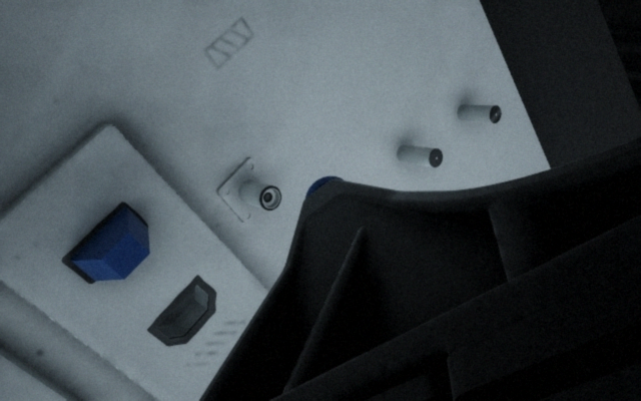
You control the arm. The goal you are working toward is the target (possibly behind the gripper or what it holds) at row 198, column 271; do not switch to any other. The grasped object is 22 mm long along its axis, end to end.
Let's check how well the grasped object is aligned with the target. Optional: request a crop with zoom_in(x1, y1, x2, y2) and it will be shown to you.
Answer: zoom_in(220, 110, 380, 270)
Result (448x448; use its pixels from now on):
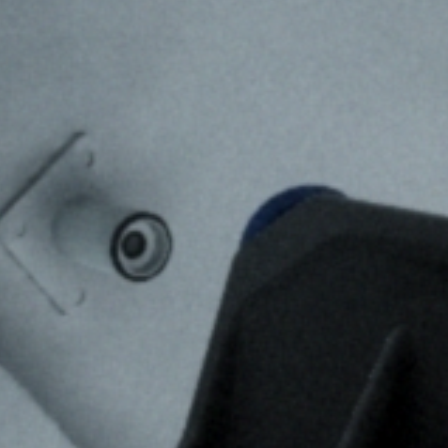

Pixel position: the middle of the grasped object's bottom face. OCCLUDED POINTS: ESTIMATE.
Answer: (302, 247)

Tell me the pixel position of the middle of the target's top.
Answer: (143, 247)

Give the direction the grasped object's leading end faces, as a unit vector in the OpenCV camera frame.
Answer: [-0.30, -0.38, 0.87]

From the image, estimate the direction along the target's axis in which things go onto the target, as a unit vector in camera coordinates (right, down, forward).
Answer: [-0.58, -0.17, 0.80]

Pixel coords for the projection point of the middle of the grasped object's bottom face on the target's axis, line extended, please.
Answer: (284, 292)

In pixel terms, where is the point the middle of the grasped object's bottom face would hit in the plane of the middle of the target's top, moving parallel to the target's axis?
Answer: (159, 208)

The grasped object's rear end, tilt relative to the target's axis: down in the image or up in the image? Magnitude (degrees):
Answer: Down, 17°

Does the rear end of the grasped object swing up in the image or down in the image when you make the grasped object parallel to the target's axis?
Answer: Up

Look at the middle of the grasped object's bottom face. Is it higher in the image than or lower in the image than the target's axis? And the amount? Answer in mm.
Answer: Higher, 5.0 mm

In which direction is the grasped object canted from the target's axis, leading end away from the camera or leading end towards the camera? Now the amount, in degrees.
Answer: Away, 12°

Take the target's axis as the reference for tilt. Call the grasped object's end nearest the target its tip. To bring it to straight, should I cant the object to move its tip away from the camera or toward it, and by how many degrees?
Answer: Tip toward the camera, 12°

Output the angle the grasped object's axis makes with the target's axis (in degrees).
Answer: 21°
